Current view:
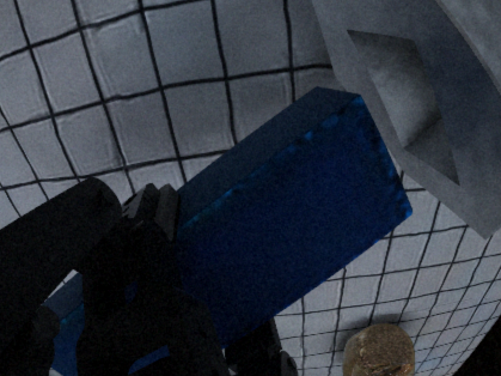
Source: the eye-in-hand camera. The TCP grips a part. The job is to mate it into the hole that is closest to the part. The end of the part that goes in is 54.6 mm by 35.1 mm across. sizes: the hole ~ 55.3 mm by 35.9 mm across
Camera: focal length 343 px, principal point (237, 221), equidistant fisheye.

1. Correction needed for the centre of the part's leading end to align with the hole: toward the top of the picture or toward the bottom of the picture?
up

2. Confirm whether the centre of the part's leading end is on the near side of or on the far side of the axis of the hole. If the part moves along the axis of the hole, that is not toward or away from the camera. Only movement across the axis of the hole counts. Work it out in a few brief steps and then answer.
Leading end at (368, 147), hole at (408, 106)
Gap along the axis ≈ 13.4 mm
Pushed straight in, it lands at (394, 128)
Its miss has a component of 24.0 px to the far side
Scale that way ≈ 0.96 px/mm
Offset = 24.0 / 0.96 = 25.0 mm
=> far side

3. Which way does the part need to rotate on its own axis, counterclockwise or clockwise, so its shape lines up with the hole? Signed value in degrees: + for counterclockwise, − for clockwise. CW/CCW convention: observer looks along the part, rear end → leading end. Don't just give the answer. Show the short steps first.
Across its leading end, its midline runs from (337, 88) to (392, 197)
Matched to the hole, that would run from (341, 89) to (388, 194)
So it's rolled about 7° counterclockwise
=> -7

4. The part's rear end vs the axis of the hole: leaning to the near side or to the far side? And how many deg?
near side, 4°

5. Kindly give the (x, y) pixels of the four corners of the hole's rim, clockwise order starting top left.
(346, 29), (413, 39), (460, 189), (402, 148)

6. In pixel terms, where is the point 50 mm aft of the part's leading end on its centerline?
(267, 223)

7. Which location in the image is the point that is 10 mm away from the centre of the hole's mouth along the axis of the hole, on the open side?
(386, 123)

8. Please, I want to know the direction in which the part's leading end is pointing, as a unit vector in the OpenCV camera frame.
[0.80, -0.59, -0.11]

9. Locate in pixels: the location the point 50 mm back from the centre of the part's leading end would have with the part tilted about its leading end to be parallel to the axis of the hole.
(267, 222)

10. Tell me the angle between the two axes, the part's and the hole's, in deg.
4°
